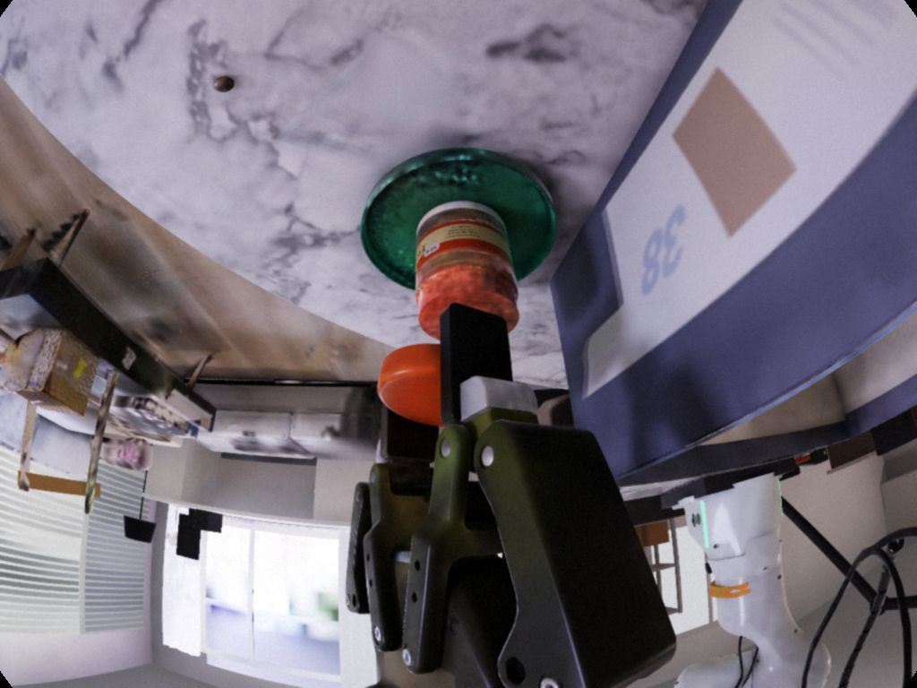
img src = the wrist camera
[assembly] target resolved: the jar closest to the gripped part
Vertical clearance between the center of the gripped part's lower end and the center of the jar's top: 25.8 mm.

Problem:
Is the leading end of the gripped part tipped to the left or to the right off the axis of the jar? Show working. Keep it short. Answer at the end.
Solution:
Leading end at [442, 378]
10 mm back along its center line: [438, 403]
If it were straight, that would be at [442, 404]
The difference has a component of 3.8 px to the left
At about 2.94 px/mm, that's 3.8 / 2.94 = 1.3 mm
Its rear end leans asin(1.3 / 10) = 7° that way, so its leading end points to the right
=> right
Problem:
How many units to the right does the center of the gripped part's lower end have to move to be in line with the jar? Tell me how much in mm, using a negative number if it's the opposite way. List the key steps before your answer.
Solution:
Leading end at [442, 378], jar at [469, 320]
Gap along the axis ≈ 25.8 mm
Pushed straight on, it lands at [441, 316]
Its miss has a component of 27.8 px to the left
Scale that way ≈ 2.58 px/mm
Offset = 27.8 / 2.58 = 10.8 mm
=> +10.8
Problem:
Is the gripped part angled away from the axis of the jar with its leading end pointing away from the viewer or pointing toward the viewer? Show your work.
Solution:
If it were straight, the gripped part would be seen about 66° from end-on
It's seen about 61° from end-on
Its rear end leans 66 - 61 = 5° toward the viewer, so its leading end points away from the viewer
=> away
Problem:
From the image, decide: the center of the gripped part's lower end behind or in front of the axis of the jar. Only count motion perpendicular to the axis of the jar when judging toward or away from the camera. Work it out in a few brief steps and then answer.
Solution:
Leading end at [442, 378], jar at [469, 320]
Gap along the axis ≈ 25.8 mm
Pushed straight on, it lands at [441, 316]
Its miss has a component of 4.7 px toward the viewer
Scale that way ≈ 1.41 px/mm
Offset = 4.7 / 1.41 = 3.3 mm
=> in front
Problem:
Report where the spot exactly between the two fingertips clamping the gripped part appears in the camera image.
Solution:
[438, 343]
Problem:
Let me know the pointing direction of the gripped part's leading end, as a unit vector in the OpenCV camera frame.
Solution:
[0.10, -0.82, 0.56]
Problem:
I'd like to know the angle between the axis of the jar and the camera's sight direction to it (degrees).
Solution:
57°
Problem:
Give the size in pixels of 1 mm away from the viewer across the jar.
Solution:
1.4
